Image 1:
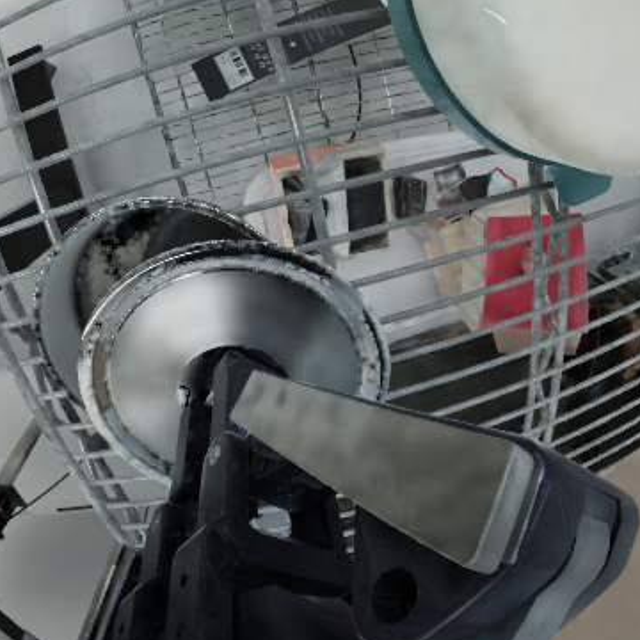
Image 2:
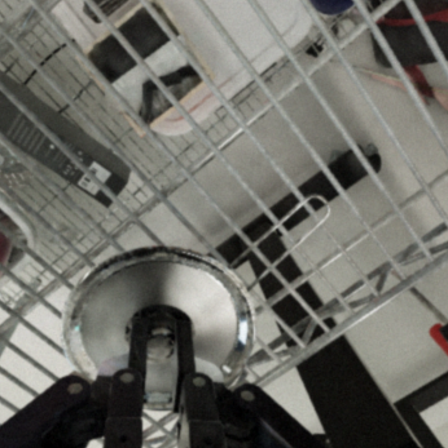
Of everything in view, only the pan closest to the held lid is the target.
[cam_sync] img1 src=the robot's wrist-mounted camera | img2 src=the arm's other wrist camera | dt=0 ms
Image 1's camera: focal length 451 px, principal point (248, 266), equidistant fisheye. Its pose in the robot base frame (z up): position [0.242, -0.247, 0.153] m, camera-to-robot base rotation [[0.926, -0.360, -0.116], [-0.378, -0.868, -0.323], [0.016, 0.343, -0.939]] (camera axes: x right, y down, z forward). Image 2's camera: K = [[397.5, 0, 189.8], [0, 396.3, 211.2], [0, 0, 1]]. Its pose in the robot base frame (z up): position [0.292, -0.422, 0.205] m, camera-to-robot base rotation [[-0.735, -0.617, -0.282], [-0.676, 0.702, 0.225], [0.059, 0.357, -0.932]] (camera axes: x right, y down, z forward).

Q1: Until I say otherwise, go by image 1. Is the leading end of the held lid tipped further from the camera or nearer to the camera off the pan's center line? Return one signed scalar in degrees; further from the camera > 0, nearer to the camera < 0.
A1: -0.3

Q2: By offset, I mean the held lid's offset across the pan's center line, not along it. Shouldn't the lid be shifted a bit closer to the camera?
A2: Yes

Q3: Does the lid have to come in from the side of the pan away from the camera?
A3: Yes

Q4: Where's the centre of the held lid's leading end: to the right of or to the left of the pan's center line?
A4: right

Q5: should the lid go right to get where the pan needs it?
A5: no

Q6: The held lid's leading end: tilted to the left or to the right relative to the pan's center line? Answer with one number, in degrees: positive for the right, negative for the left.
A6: -0.6
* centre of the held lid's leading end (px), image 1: (234, 386)
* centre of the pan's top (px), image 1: (165, 342)
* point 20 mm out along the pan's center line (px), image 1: (155, 374)
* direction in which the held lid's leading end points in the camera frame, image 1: [-0.03, -0.35, 0.94]
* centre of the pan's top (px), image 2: (166, 347)
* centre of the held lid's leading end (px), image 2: (160, 329)
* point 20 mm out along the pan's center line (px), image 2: (166, 373)
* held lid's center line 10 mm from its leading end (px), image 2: (159, 342)
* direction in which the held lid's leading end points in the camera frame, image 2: [-0.06, -0.35, 0.94]
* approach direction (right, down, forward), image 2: [-0.06, -0.36, 0.93]
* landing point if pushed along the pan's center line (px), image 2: (160, 312)
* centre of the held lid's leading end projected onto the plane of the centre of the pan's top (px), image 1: (234, 361)

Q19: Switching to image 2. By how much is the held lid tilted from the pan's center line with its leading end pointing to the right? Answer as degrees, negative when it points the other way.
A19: -0.1

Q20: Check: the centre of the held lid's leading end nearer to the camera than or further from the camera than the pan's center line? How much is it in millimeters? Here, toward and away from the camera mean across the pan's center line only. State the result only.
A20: nearer, 24 mm

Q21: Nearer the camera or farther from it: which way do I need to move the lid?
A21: Farther from it.
